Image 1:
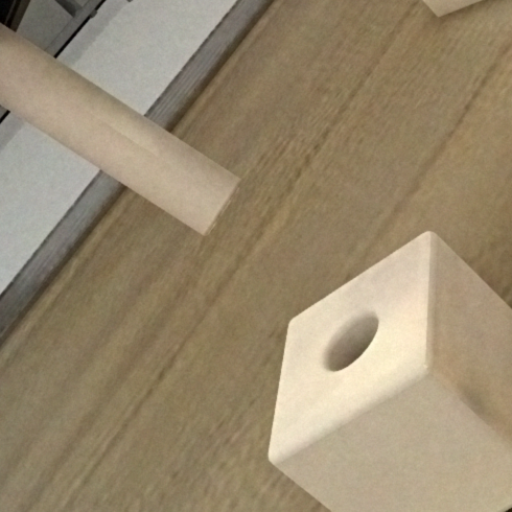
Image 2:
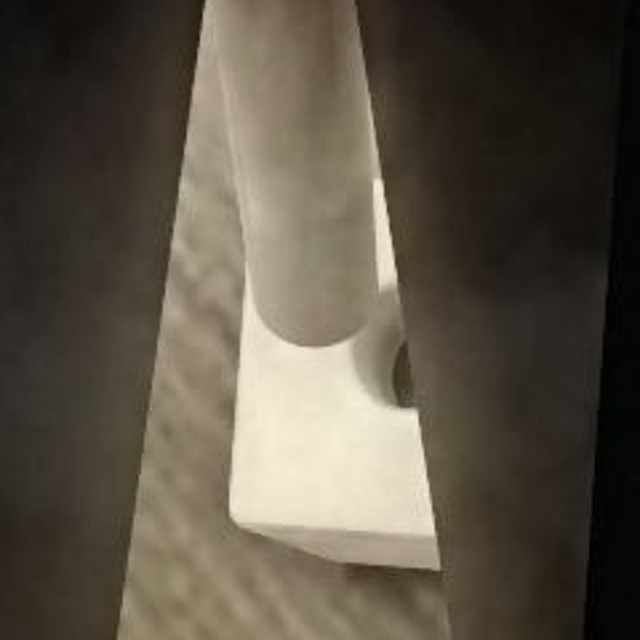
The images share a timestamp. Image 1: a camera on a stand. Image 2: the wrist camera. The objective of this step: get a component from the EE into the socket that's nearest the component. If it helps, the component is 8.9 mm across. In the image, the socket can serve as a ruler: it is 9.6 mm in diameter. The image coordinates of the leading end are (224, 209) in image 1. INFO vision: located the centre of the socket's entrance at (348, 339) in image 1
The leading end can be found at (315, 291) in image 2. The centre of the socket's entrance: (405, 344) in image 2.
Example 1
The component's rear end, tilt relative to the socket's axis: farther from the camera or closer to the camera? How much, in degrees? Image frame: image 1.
21° farther

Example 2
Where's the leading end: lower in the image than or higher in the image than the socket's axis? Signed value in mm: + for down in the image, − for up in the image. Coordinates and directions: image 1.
-1.9

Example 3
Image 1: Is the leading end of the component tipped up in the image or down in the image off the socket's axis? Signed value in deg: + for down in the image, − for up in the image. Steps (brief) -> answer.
Leading end at (224, 209)
30 mm back along its center line: (28, 82)
If it were straight, that would be at (50, 51)
The difference has a component of 38.6 px down in the image
At about 8.04 px/mm, that's 38.6 / 8.04 = 4.8 mm
Its rear end leans asin(4.8 / 30) = 9° that way, so its leading end points up in the image
Final answer: -9

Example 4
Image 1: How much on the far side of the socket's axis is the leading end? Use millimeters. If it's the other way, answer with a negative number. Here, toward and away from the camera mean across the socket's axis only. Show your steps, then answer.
Image 1: leading end at (224, 209), socket at (348, 339)
Image 2: leading end at (315, 291), socket at (405, 344)
Let g be the gap along the axis, d the offset away from image 1's camera, and s the offset downward in image 1
s ≈ -1.9 mm
In image 1 it looks 23.5 mm out along the axis: 0.89 g + 0.46 d = 23.5
In image 2 it looks 1.2 mm across the axis (down is positive): -0.93 d - 0.36 s = 1.2
Solving: g = 26.7 mm, d = -0.6 mm
Final answer: -0.6
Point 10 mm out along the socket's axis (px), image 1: (300, 296)
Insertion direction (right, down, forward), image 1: [0.64, 0.64, 0.43]
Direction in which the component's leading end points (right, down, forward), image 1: [0.83, 0.55, 0.09]
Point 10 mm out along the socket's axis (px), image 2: (373, 317)
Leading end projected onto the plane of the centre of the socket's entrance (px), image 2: (410, 368)
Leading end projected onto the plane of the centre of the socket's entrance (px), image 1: (358, 330)

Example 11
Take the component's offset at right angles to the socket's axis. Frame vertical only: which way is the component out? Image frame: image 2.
Toward the bottom

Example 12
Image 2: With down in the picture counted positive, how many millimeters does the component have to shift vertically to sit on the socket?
-1.9 mm
